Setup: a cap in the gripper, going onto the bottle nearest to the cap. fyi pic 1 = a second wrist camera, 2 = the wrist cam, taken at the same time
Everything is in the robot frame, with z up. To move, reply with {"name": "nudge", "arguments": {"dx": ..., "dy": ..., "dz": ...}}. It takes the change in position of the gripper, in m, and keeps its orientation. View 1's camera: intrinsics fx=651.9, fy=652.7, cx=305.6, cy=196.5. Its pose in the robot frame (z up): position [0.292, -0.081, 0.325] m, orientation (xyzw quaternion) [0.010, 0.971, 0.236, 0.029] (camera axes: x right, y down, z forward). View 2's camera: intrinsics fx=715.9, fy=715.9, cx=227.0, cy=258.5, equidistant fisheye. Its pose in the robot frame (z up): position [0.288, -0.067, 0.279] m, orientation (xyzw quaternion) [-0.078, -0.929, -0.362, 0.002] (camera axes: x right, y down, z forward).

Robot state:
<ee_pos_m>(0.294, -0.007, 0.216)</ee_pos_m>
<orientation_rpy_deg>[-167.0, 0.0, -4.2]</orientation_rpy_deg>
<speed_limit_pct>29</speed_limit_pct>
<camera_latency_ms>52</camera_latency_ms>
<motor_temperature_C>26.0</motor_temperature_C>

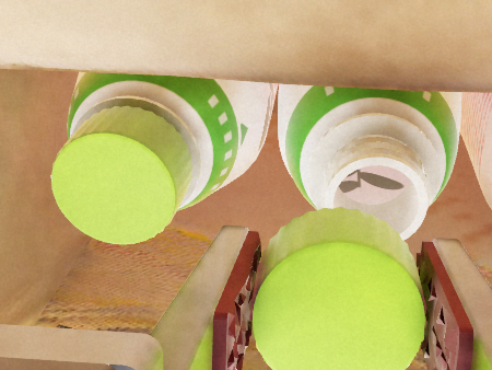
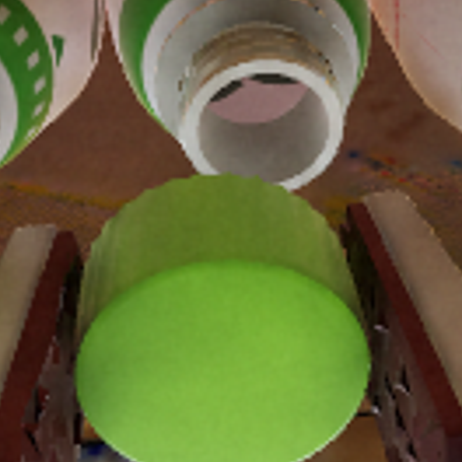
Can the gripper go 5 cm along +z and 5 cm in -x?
{"name": "nudge", "arguments": {"dx": -0.050, "dy": 0.000, "dz": 0.050}}

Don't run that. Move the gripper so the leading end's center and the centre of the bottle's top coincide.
{"name": "nudge", "arguments": {"dx": -0.009, "dy": 0.000, "dz": -0.034}}
